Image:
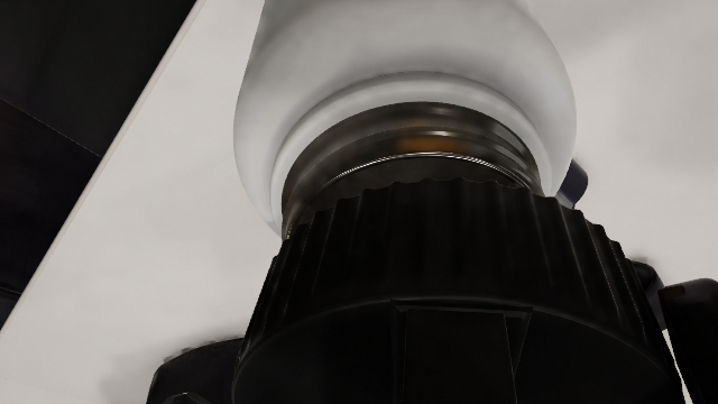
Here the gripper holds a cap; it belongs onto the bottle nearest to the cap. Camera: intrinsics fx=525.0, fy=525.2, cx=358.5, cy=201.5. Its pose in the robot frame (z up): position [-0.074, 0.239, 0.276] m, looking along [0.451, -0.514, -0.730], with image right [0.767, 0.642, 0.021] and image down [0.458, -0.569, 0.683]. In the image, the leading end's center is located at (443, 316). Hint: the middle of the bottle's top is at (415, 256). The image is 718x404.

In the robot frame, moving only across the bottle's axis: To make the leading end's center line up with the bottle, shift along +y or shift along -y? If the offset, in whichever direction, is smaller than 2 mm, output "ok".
-y
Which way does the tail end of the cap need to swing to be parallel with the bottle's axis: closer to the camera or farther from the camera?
Farther
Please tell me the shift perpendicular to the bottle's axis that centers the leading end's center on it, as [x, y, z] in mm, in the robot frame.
[-0.5, -4.4, 0.0]
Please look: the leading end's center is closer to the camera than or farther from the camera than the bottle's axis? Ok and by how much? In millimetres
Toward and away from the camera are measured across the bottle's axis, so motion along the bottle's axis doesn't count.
Closer, 2 mm
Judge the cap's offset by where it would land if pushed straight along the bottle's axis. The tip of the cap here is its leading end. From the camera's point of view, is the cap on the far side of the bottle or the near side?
The near side
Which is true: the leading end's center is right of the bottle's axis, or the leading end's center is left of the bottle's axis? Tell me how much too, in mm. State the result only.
Right, 4 mm
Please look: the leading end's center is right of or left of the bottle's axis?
Right
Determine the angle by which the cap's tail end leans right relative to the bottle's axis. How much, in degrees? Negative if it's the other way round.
-7
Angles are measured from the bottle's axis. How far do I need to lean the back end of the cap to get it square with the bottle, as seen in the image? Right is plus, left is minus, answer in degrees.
7°
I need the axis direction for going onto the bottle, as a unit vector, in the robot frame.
[0.00, 0.00, -1.00]
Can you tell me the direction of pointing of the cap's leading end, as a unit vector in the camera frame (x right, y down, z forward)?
[0.10, -0.65, 0.75]
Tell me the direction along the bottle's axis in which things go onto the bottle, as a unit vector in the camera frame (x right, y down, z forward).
[-0.02, -0.68, 0.73]
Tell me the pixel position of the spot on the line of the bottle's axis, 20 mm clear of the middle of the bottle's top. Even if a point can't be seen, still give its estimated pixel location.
(426, 335)
